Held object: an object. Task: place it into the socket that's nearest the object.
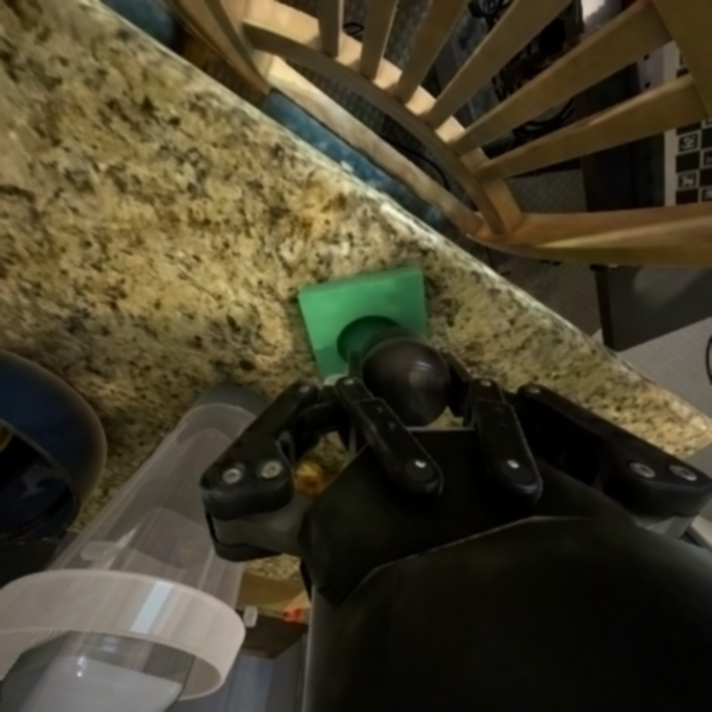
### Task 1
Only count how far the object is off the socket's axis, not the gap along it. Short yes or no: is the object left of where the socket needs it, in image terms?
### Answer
No

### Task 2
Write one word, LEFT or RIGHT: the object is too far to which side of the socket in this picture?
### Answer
RIGHT

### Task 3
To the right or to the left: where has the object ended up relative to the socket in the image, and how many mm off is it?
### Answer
To the right, 13.7 mm
